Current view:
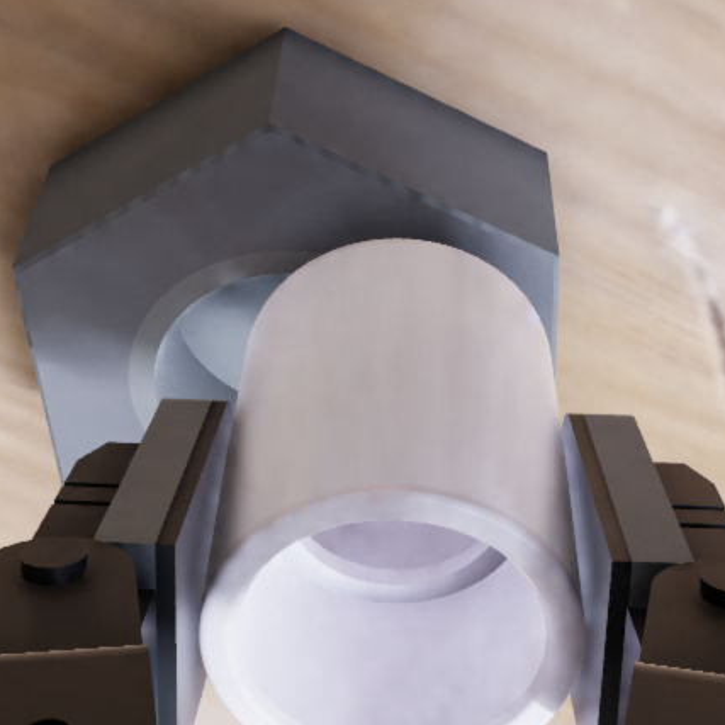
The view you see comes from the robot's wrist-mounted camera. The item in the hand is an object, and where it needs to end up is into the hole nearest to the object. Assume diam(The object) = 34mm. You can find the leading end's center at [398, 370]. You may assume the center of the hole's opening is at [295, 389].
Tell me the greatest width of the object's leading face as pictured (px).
305 px
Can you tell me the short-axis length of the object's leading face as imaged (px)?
254 px
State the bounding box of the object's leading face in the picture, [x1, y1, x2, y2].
[245, 236, 550, 491]
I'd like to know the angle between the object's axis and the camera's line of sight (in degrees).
33°
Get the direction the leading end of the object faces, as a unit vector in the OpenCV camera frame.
[0.02, -0.54, 0.84]
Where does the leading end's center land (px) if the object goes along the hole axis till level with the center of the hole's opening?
[400, 297]
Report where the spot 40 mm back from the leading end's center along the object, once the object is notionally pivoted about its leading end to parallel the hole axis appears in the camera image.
[391, 645]
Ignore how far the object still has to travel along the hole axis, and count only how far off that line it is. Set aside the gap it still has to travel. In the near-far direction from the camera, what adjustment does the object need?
Move it farther from the camera.
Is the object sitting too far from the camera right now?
No
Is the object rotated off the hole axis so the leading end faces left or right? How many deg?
0°
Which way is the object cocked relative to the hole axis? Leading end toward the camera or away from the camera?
away
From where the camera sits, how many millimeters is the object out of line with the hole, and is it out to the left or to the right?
11.8 mm, to the right
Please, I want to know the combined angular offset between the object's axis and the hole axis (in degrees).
5°
